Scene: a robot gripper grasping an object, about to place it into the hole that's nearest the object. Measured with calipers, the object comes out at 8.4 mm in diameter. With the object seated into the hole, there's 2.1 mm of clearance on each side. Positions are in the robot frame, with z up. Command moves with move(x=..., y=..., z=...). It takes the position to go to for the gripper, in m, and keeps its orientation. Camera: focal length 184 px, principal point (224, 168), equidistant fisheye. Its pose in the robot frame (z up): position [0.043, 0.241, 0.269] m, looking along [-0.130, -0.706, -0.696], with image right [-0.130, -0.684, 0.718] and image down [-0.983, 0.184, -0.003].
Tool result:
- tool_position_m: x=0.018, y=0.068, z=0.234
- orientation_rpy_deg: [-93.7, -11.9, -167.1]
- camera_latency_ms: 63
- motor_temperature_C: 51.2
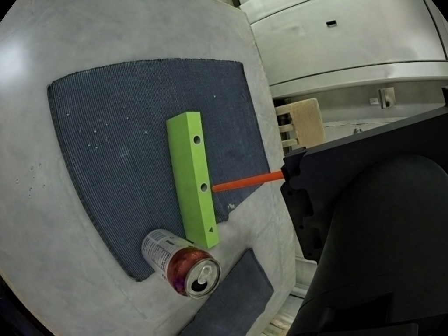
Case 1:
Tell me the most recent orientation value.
[-93.7, -11.9, -167.1]
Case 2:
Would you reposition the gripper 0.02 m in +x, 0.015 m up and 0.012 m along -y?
move(x=0.038, y=0.056, z=0.249)
